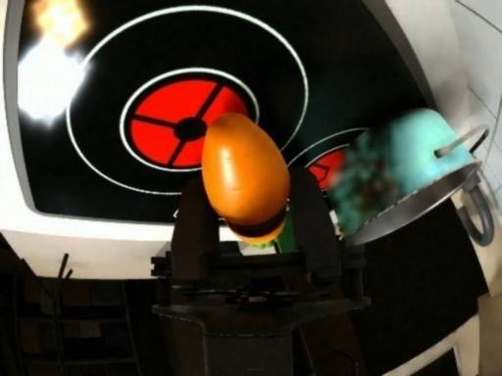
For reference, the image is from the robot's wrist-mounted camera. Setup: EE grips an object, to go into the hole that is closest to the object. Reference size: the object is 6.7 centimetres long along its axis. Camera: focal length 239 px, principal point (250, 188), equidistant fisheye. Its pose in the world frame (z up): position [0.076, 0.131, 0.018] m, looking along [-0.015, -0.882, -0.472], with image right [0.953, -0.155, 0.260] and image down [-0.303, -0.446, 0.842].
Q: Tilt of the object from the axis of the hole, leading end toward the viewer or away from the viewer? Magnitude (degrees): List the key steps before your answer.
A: If it were straight, the object would be seen about 25° from end-on
It's seen about 22° from end-on
Its rear end leans 25 - 22 = 3° toward the viewer, so its leading end points away from the viewer
Answer: 3 degrees away
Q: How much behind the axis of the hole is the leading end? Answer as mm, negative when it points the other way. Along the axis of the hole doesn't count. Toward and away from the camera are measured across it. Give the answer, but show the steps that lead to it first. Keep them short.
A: Leading end at (255, 203), hole at (254, 207)
Gap along the axis ≈ 9.9 mm
Pushed straight in, it lands at (257, 209)
Its miss has a component of 3.6 px toward the viewer
Scale that way ≈ 1.58 px/mm
Offset = 3.6 / 1.58 = 2.3 mm
Answer: -2.3
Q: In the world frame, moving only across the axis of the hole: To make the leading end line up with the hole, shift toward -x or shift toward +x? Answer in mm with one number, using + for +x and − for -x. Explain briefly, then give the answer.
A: Move to the right ≈ -1.6 mm, along [1.00, 0.00, -0.05]
Move away from the viewer ≈ 2.3 mm, along [-0.05, -0.01, -1.00]
x: -1.6 × 1.0 + 2.3 × -0.05 = -1.7 mm
Answer: -1.7
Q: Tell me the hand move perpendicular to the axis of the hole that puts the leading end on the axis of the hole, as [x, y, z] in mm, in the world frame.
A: [-1.7, 0.0, -2.2]
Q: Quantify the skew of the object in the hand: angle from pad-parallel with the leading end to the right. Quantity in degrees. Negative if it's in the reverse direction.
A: 1
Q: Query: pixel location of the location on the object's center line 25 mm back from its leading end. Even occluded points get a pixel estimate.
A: (248, 182)
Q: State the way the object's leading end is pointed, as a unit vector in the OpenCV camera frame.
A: [0.14, 0.42, 0.90]
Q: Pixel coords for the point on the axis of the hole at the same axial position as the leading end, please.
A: (251, 200)
